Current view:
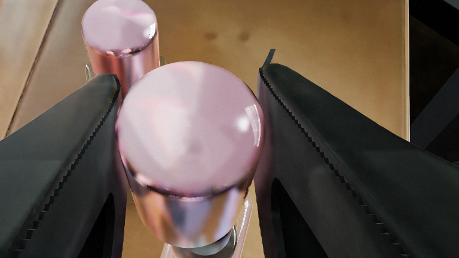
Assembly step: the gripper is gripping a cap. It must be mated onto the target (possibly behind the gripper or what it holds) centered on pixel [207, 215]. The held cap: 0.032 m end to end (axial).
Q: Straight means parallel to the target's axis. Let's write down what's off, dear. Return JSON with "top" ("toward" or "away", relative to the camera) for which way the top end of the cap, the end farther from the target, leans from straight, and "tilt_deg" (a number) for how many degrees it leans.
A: {"top": "toward", "tilt_deg": 4}
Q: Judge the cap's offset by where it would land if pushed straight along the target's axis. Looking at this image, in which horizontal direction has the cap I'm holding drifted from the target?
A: To the left.
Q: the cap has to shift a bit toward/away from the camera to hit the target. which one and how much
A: away, 2.3 mm
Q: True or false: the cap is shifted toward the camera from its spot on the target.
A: True
